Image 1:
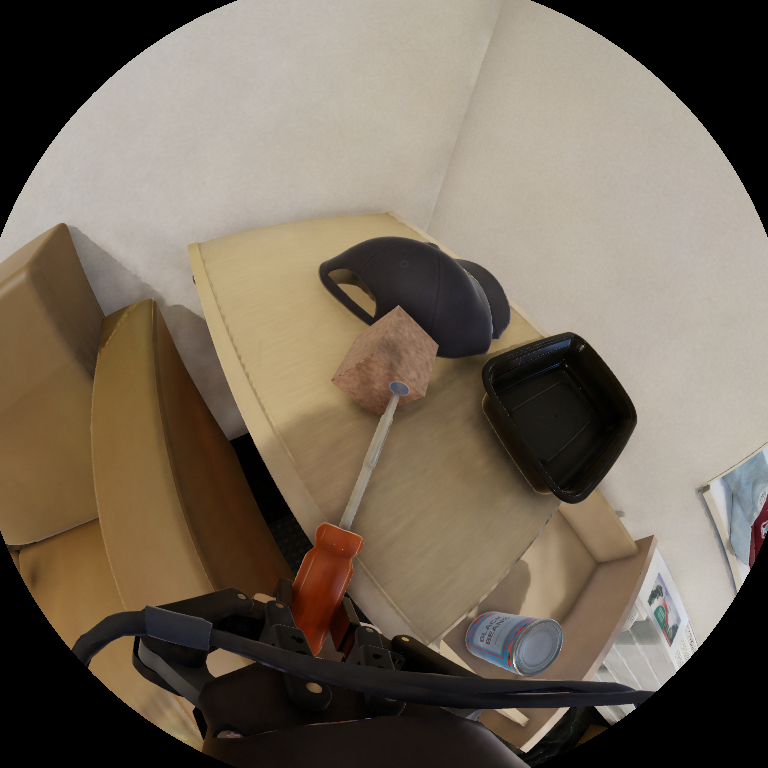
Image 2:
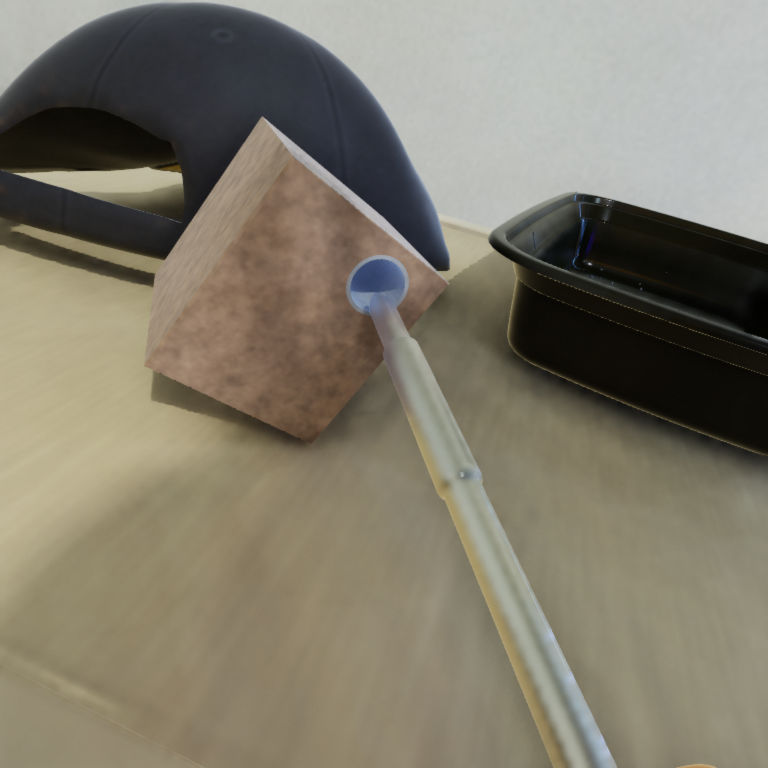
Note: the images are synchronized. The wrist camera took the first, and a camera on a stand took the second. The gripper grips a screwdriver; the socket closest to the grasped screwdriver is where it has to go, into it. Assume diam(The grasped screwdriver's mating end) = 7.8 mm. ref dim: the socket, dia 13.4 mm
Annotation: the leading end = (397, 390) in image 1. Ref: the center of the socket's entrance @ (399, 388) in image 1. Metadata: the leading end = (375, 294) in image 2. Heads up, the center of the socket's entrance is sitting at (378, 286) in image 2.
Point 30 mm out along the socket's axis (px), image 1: (386, 423)
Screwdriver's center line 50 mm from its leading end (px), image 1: (372, 456)
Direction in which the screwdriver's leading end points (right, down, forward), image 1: [0.34, -0.81, 0.48]
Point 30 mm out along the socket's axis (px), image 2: (421, 347)
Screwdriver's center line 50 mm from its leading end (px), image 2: (446, 453)
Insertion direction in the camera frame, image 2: [-0.29, -0.53, 0.79]
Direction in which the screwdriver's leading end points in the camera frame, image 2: [-0.25, -0.66, 0.71]
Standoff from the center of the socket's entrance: 1 mm
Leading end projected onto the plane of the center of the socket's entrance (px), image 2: (374, 293)
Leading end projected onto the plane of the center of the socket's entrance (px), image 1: (398, 389)
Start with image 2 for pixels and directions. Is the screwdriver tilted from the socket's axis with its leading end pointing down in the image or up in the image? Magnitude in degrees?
Up, 8.7 degrees
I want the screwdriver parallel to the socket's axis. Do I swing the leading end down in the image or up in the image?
Down
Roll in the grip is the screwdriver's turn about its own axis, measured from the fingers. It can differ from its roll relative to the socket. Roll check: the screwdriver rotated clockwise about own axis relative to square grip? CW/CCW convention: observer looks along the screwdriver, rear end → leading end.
Yes
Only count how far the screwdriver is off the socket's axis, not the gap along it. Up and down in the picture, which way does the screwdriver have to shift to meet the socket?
Up
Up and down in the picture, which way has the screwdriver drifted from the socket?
Down
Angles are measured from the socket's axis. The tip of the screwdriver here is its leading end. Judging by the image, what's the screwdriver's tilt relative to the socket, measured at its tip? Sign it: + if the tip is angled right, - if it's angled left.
2.0°
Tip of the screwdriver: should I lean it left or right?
Left.
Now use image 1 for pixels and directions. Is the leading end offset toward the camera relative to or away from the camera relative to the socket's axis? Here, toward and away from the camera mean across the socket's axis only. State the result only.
Away
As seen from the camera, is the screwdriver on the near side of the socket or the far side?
far
